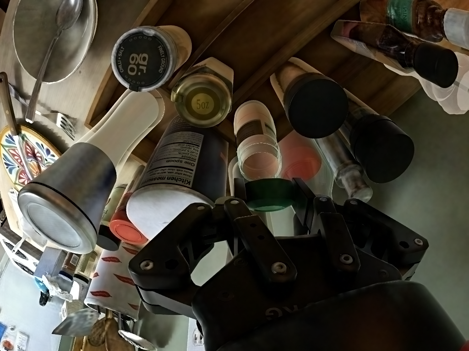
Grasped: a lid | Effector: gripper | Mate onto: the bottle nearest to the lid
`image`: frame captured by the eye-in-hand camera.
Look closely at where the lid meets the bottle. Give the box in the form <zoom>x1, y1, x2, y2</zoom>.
<zoom>220, 140, 320, 240</zoom>
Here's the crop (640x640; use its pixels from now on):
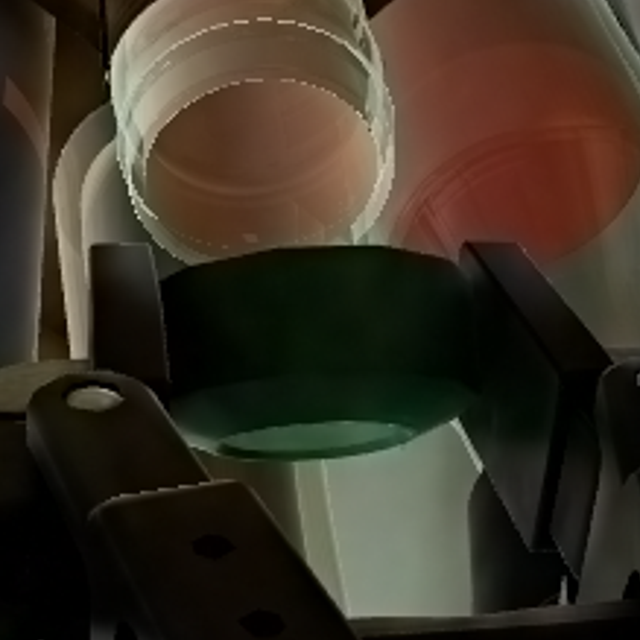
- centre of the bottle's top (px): [262, 180]
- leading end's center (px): [302, 299]
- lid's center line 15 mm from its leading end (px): [311, 421]
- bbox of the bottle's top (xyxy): [129, 69, 395, 279]
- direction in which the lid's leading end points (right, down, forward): [-0.03, -0.94, 0.34]
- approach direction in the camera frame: [0.00, -0.65, 0.76]
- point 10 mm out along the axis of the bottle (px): [270, 231]
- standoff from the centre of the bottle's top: 19 mm
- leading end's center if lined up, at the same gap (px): [277, 282]
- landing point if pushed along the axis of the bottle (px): [286, 197]

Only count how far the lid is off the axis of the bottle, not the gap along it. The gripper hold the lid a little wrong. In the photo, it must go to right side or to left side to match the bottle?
Left side

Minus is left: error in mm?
3 mm

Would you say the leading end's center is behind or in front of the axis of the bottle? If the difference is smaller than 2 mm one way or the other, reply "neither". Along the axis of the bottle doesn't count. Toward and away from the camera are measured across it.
behind

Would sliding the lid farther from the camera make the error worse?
Yes

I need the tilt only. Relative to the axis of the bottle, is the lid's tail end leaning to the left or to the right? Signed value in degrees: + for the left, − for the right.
4

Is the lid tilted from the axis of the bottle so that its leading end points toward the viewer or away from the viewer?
toward

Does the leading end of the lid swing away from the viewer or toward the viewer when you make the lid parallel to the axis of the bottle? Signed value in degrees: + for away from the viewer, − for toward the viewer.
30
